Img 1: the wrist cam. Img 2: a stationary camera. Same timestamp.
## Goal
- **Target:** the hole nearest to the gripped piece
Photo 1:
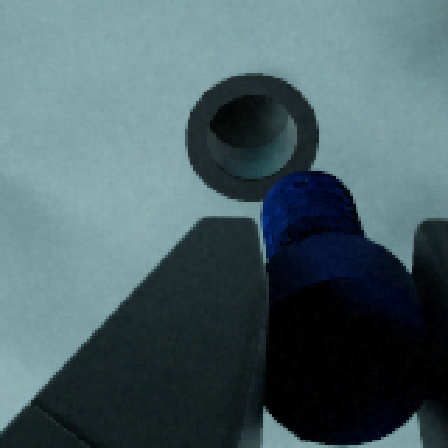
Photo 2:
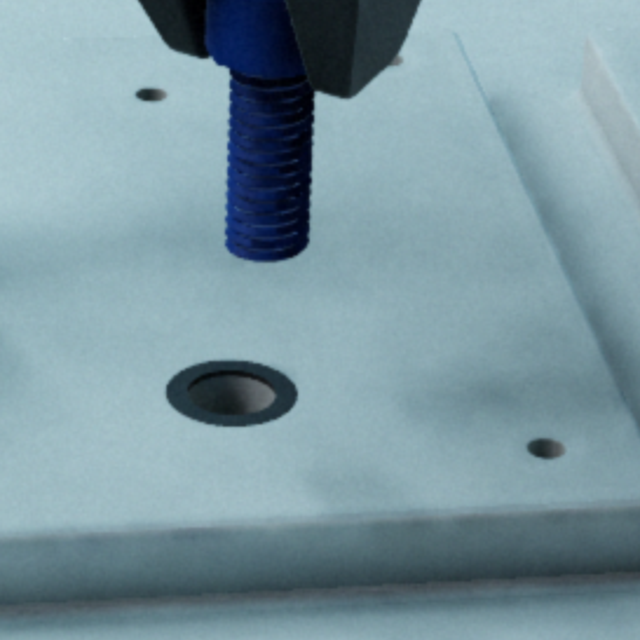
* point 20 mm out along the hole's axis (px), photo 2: (236, 213)
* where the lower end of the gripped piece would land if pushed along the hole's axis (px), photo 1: (291, 145)
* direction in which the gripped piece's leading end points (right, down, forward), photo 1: [-0.02, -0.21, 0.98]
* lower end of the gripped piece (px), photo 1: (307, 211)
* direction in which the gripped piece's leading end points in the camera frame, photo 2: [-0.02, 0.87, 0.49]
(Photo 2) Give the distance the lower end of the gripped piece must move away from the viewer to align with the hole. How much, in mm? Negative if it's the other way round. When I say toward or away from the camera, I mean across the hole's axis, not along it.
2.5
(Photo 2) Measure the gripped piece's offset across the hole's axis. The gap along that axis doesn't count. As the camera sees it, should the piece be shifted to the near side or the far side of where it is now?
the far side
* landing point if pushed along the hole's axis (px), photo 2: (261, 406)
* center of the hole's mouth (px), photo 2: (231, 392)
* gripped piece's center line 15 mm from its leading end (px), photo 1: (325, 282)
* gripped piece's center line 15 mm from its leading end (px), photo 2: (271, 101)
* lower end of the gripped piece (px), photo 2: (266, 242)
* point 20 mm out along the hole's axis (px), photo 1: (264, 211)
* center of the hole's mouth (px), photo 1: (252, 138)
